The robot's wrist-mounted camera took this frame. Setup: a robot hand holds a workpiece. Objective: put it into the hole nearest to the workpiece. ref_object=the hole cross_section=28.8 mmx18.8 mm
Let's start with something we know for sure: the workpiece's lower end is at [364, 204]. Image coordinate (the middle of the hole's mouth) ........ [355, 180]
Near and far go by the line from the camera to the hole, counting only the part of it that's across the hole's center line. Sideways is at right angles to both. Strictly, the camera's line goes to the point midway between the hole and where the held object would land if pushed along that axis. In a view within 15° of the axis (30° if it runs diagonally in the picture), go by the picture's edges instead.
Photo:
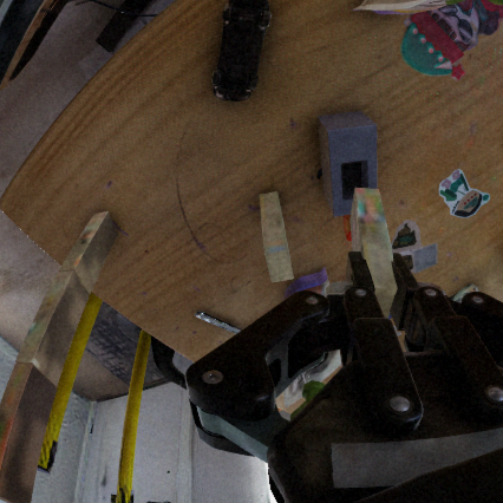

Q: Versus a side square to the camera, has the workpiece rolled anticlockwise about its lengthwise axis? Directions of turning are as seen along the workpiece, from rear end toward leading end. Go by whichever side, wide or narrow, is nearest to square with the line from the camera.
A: No
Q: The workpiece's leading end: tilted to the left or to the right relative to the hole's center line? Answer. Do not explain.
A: Right
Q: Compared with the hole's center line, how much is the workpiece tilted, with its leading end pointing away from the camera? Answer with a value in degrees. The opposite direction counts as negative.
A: 0
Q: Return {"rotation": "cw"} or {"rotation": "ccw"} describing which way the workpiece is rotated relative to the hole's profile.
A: {"rotation": "cw"}
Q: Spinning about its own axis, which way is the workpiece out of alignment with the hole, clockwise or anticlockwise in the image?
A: It's out clockwise.
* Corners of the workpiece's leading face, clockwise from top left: [354, 187], [379, 188], [372, 220], [349, 219]
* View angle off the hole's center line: 31°
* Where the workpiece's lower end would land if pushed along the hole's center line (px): [350, 182]
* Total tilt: 13°
